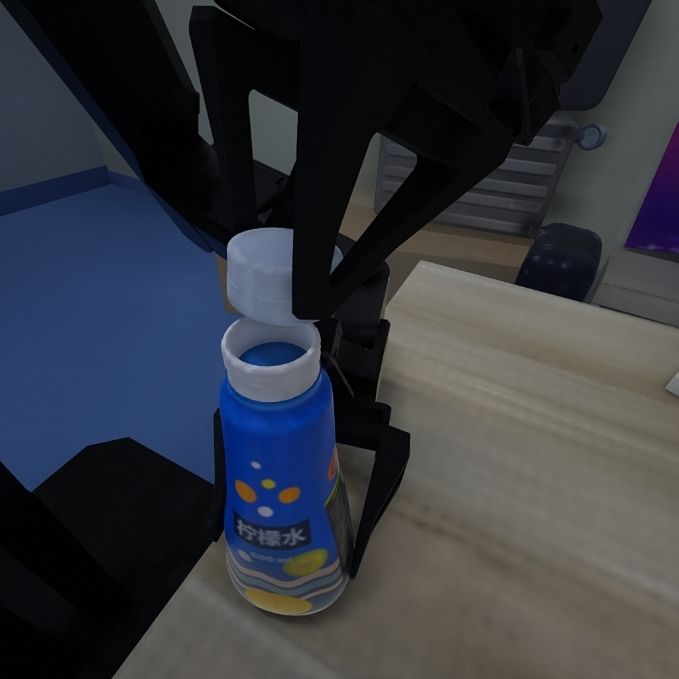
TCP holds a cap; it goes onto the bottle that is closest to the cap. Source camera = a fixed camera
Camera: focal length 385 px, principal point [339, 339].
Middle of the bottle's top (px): [271, 336]
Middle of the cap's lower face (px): [283, 296]
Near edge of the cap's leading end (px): [287, 326]
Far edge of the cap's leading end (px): [280, 272]
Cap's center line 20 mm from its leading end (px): [286, 246]
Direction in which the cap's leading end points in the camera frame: [-0.15, 0.82, 0.56]
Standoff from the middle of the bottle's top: 6.0 mm
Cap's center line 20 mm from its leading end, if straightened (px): [280, 248]
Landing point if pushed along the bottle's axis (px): [284, 309]
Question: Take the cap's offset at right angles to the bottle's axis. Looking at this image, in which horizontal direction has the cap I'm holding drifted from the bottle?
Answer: To the right.
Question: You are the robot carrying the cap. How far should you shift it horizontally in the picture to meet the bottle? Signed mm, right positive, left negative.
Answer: -5.5 mm
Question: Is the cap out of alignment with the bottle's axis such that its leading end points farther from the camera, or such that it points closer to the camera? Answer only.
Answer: Closer
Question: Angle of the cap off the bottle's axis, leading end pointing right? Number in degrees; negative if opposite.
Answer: -7
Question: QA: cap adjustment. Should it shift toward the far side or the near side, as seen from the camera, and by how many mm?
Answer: Near side, 16.2 mm
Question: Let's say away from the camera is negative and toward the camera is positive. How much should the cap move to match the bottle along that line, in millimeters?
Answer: +16.2 mm
